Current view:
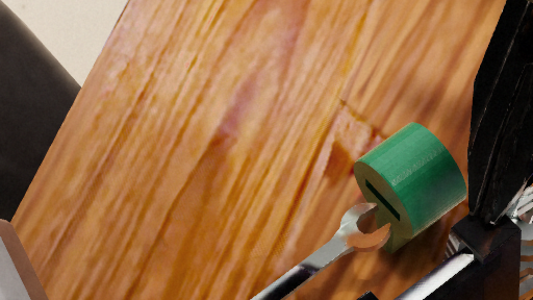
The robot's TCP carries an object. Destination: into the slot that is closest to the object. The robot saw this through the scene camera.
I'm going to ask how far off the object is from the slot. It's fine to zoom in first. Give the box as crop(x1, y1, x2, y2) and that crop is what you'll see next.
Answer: crop(230, 90, 440, 300)
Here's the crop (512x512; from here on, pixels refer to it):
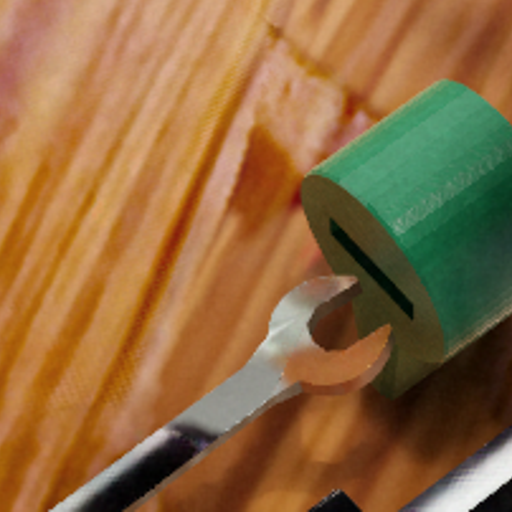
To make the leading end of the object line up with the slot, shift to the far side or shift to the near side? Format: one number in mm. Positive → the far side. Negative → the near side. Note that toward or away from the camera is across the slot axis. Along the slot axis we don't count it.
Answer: -3
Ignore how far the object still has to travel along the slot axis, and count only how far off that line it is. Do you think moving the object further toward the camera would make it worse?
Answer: No
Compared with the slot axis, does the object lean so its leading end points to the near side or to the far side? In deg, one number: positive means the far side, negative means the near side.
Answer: -9
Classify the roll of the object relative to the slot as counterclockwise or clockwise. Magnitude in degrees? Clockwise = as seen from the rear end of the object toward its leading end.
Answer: Counterclockwise, 3°
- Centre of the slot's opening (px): (371, 269)
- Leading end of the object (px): (376, 303)
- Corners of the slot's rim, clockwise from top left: (329, 215), (413, 304), (413, 322), (330, 234)
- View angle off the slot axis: 72°
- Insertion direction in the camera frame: [0.79, -0.55, 0.27]
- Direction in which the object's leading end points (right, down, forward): [0.81, -0.58, 0.11]
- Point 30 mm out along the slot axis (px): (202, 390)
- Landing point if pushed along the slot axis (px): (384, 298)
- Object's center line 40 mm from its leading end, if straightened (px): (149, 466)
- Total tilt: 9°
